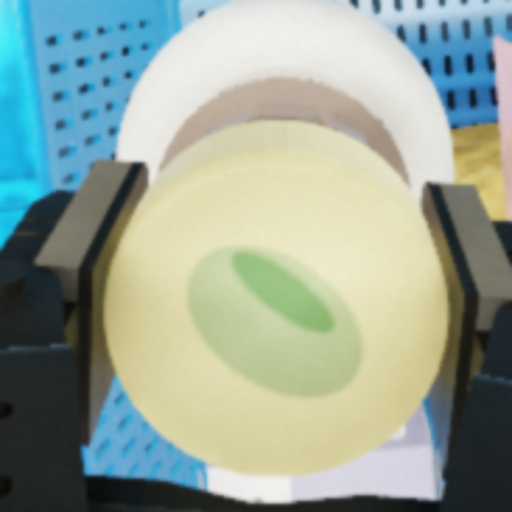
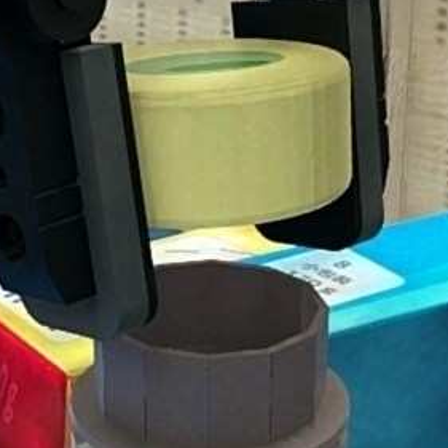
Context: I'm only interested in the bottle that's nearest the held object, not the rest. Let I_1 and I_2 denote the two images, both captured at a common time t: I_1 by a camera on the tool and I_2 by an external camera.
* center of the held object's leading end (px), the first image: [279, 266]
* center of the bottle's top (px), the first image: [282, 229]
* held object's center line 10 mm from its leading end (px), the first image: [276, 295]
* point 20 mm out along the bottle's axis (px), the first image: [280, 266]
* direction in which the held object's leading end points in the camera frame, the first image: [0.02, -0.17, 0.99]
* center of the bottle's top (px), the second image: [209, 305]
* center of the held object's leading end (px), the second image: [208, 188]
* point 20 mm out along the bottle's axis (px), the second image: [211, 175]
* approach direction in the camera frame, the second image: [0.00, 0.93, 0.37]
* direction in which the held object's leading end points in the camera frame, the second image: [0.06, 0.95, 0.31]
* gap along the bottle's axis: 17.8 mm
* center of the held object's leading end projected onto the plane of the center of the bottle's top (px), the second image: [207, 303]
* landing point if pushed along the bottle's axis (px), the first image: [280, 233]

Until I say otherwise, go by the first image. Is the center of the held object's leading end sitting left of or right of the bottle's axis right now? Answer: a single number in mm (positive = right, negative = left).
-0.2

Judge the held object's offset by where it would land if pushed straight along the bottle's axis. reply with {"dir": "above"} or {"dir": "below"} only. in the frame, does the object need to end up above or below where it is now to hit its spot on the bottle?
{"dir": "above"}

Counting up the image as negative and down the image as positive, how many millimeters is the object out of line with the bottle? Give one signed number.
+0.6 mm

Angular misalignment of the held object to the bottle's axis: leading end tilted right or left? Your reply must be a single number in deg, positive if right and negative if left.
1

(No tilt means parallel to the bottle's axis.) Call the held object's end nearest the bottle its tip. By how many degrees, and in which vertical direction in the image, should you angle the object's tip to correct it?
5° down

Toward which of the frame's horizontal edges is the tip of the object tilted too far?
Toward the top edge
